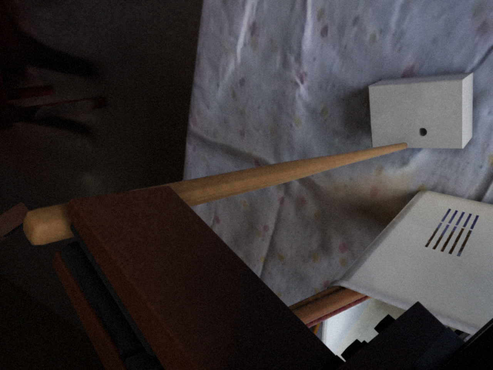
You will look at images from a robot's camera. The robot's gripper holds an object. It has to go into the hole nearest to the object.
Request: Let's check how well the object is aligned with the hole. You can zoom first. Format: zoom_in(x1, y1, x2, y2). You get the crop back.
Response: zoom_in(360, 90, 460, 190)
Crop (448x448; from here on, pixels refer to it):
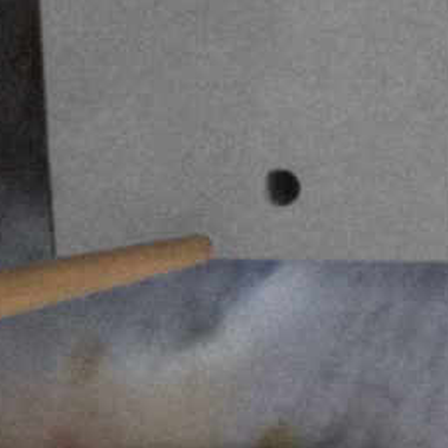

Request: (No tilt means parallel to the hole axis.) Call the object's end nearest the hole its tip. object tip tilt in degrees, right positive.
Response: 3

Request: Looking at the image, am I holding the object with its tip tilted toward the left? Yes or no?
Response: No

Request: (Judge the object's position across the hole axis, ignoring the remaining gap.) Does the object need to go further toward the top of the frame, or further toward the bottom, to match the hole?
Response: Further toward the top

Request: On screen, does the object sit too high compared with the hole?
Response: No

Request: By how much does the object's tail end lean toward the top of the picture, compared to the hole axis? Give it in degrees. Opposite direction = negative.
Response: 10

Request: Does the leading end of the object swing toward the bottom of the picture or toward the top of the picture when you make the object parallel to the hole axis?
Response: up

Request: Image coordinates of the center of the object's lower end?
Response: [201, 248]

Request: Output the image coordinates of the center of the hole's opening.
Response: [280, 188]

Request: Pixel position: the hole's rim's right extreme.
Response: [300, 191]

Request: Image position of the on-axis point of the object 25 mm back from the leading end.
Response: [140, 261]

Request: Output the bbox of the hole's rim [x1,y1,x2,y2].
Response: [261, 169, 300, 206]

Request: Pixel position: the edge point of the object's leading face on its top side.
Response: [204, 233]

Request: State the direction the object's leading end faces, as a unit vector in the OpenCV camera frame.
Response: [0.62, -0.15, 0.77]

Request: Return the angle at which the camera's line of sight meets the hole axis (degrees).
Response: 20

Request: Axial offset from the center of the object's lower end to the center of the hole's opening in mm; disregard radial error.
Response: 32.8 mm

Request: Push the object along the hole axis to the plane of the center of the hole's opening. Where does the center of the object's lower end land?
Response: [263, 194]
